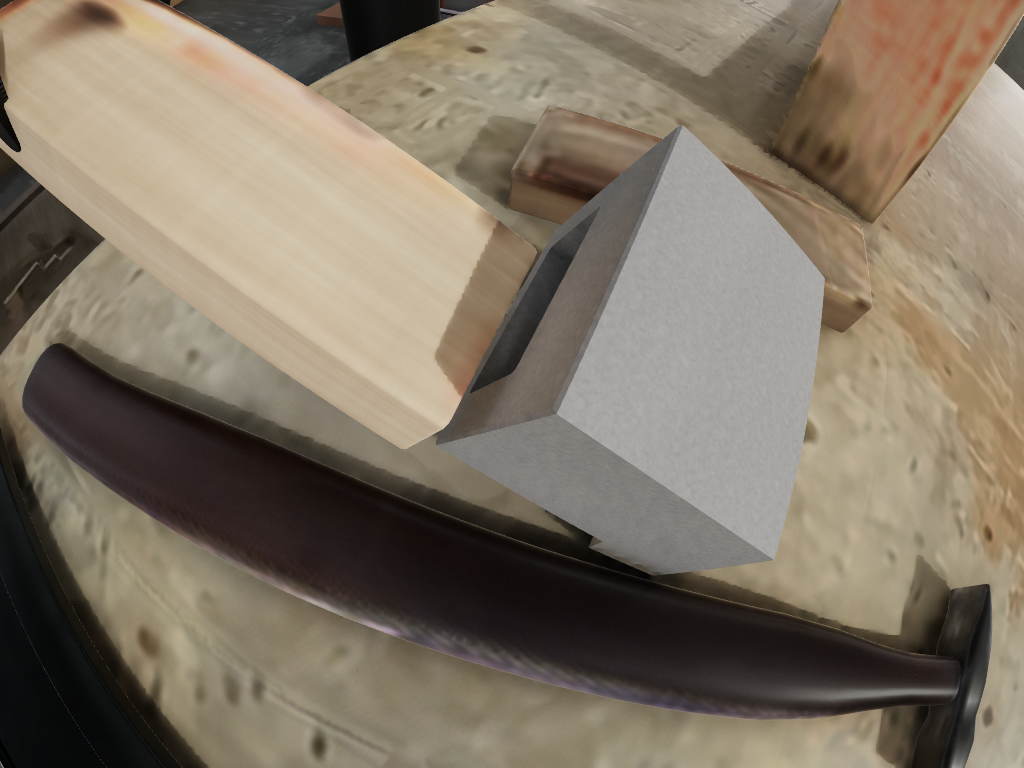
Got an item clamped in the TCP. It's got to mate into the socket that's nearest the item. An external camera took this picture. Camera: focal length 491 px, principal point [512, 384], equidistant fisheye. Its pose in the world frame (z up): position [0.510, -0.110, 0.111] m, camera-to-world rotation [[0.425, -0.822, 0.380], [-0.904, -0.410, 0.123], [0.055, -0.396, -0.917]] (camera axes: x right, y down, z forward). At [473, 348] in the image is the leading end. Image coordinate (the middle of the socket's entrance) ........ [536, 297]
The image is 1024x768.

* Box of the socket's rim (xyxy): [468, 204, 601, 394]
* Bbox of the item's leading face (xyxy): [404, 249, 541, 452]
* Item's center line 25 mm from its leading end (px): [375, 278]
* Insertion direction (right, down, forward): [0.80, 0.54, 0.27]
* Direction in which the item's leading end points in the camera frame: [0.78, 0.55, 0.29]
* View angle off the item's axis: 79°
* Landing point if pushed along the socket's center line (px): [497, 364]
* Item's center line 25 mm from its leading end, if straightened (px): [374, 281]
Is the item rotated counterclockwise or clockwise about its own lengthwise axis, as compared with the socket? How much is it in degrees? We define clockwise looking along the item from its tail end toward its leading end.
9° counterclockwise
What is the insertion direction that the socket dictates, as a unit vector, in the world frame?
[0.00, -0.91, -0.41]
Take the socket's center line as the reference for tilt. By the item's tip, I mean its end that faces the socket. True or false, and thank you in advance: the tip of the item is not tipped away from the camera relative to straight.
False
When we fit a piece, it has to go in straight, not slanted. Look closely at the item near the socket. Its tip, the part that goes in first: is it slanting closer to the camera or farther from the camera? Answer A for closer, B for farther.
B
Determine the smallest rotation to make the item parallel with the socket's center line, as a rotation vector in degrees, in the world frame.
[-2, 0, 0]
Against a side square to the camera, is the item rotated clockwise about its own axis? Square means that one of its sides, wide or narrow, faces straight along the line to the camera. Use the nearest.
No
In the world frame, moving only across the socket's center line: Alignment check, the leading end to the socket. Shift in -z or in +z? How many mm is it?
1.7 mm +z
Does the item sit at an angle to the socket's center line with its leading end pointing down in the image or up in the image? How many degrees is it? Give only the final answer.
1° down
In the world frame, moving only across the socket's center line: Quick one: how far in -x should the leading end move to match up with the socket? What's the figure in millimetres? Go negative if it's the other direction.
-18.3
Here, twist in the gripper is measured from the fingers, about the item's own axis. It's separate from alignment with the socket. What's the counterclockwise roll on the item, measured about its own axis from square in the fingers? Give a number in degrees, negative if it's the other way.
-2
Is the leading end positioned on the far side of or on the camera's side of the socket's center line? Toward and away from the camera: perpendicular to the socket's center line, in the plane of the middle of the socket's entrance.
Camera's side
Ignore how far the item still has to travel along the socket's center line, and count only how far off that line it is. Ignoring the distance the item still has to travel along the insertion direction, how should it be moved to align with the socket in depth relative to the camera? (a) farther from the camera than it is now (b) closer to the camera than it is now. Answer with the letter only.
a
